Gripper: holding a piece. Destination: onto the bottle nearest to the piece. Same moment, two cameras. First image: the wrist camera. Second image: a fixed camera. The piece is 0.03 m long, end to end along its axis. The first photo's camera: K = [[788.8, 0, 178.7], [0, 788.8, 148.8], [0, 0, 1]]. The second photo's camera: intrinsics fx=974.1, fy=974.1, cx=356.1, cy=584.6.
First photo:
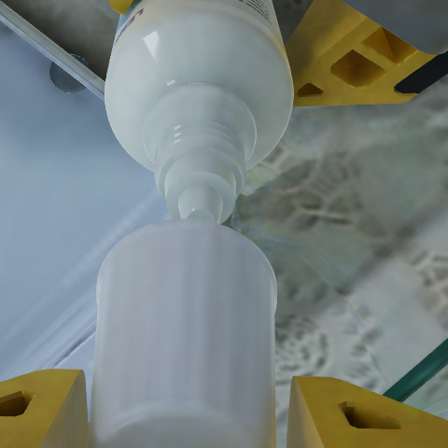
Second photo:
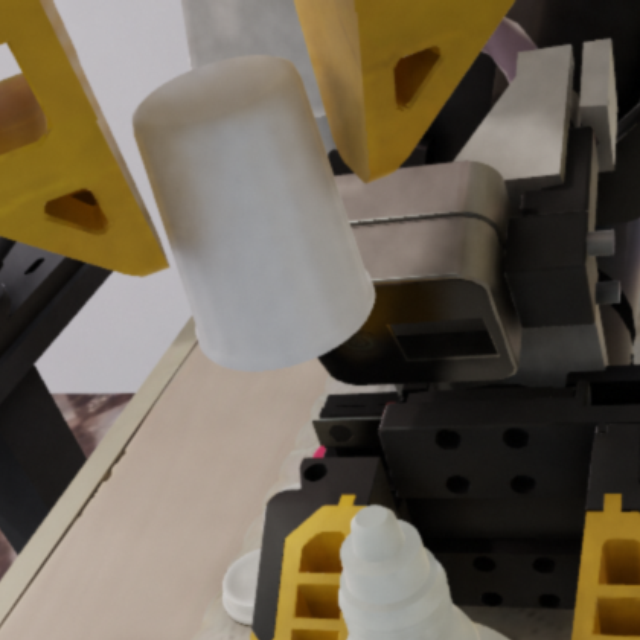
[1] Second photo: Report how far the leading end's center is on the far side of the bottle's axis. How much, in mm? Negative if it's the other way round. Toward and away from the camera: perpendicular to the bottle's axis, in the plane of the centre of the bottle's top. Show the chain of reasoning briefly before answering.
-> The second photo: leading end at (287, 317), bottle at (371, 516)
The first photo: leading end at (186, 290), bottle at (200, 220)
Let g be the gap along the axis, d the offset away from the second photo's camera, and s the offset to the right in the second photo
s ≈ -2.9 mm
In the second photo it looks 29.0 mm out along the axis: 0.76 g + 0.64 d + 0.01 s = 29.0
In the first photo it looks 9.6 mm out along the axis: 0.56 g - 0.83 d + 0.09 s = 9.6
Solving: g = 30.7 mm, d = 8.9 mm
So: +8.9
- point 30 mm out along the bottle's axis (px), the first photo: (200, 336)
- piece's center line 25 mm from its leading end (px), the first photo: (181, 436)
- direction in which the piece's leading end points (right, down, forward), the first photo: [0.03, -0.49, 0.87]
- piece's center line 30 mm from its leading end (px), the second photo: (212, 90)
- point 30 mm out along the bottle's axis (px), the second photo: (318, 346)
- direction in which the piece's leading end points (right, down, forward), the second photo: [0.23, 0.67, 0.70]
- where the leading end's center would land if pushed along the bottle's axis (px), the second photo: (342, 487)
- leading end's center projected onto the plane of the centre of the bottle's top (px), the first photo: (190, 177)
